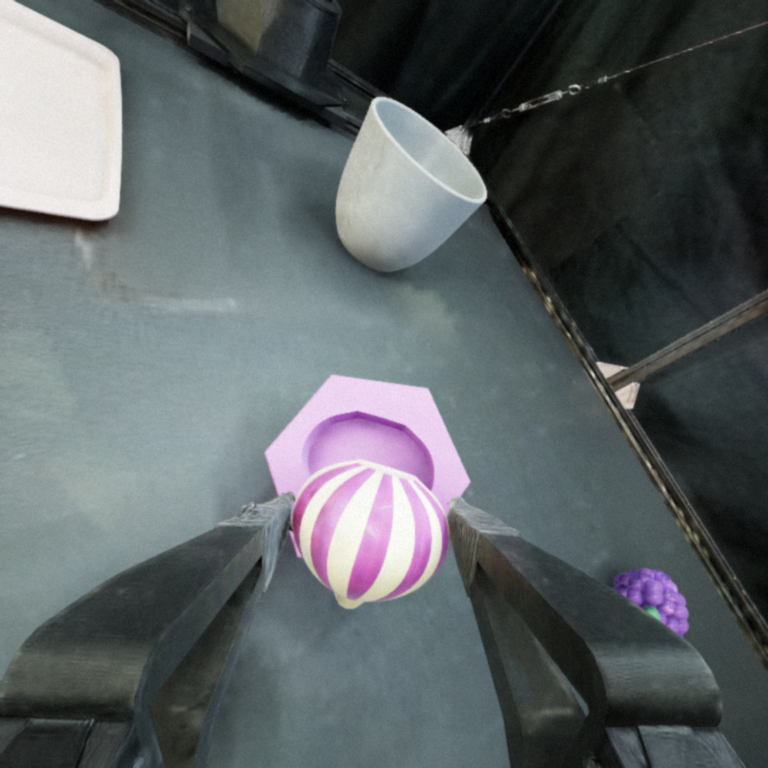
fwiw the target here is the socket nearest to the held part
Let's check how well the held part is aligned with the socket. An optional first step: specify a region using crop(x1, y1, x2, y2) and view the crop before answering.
crop(110, 318, 560, 768)
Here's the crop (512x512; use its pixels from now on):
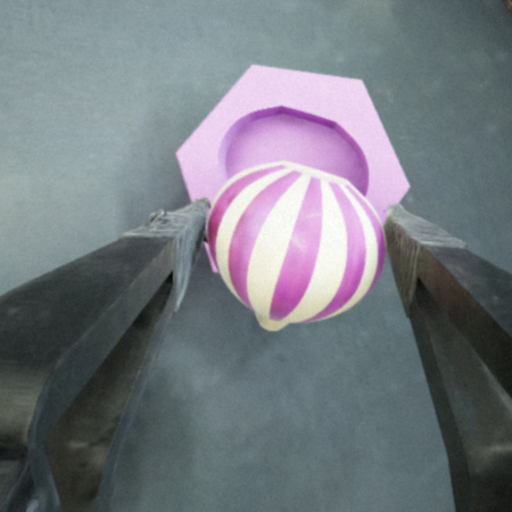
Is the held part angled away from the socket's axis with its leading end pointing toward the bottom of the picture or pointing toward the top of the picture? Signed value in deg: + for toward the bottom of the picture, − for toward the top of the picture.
-11
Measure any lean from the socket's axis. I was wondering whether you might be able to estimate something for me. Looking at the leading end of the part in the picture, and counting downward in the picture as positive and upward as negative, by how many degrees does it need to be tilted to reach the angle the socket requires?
+11°
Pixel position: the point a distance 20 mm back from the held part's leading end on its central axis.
[297, 255]
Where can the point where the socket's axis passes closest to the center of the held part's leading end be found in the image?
[290, 164]
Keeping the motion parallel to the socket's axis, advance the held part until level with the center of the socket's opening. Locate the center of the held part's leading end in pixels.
[296, 228]
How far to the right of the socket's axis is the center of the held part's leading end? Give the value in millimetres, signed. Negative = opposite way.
1.8
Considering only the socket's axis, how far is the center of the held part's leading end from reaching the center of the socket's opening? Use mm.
Hard to tell from nearly end-on: roughly 19 to 38 mm. A side view would help.
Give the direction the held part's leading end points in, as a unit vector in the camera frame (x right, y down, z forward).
[-0.06, 0.09, 0.99]
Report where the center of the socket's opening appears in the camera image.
[292, 169]
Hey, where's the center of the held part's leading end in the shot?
[295, 234]
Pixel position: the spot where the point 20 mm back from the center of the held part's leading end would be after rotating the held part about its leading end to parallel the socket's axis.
[294, 240]
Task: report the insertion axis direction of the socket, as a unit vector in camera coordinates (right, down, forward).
[-0.03, 0.28, 0.96]
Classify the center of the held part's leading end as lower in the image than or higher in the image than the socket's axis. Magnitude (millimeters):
Lower, 22.4 mm
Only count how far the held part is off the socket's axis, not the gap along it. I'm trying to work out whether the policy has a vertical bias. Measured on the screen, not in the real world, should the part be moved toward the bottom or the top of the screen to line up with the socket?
Top
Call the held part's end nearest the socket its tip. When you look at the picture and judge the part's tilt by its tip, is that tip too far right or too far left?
The tip is too far left.
